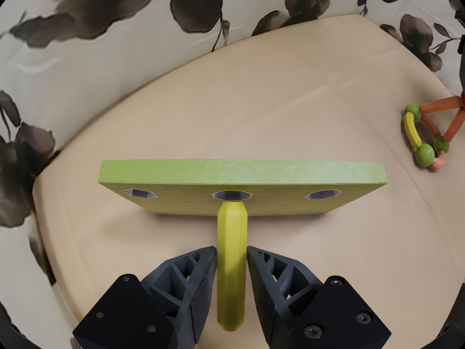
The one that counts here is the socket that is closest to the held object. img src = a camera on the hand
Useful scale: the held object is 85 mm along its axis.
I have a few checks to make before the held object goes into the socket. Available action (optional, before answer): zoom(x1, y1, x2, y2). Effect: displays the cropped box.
zoom(170, 189, 330, 349)
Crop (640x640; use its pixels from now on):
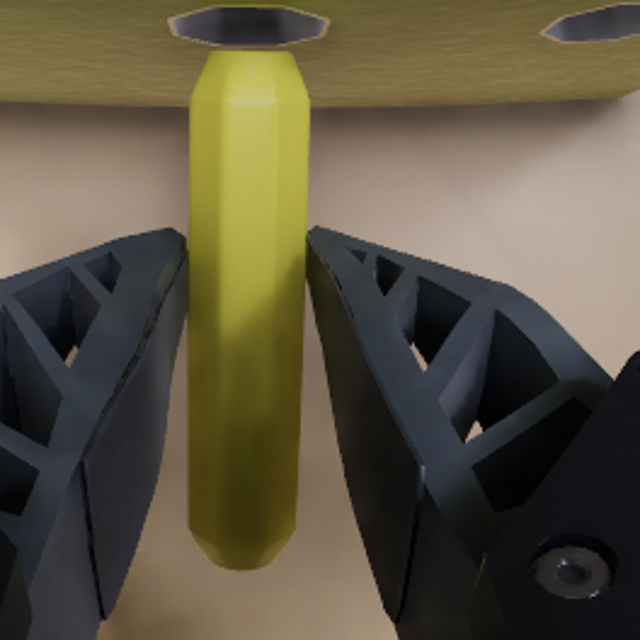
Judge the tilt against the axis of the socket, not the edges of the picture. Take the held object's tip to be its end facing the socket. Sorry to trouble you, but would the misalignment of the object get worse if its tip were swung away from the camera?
No
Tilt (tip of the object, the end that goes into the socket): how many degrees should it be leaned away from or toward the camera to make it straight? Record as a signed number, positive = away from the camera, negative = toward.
12°
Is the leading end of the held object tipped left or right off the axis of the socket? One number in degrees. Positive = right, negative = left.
1
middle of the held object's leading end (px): (250, 51)
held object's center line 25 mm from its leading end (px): (247, 217)
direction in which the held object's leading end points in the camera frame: [0.02, -0.99, 0.16]
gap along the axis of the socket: 3.0 mm
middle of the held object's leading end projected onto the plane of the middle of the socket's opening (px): (250, 31)
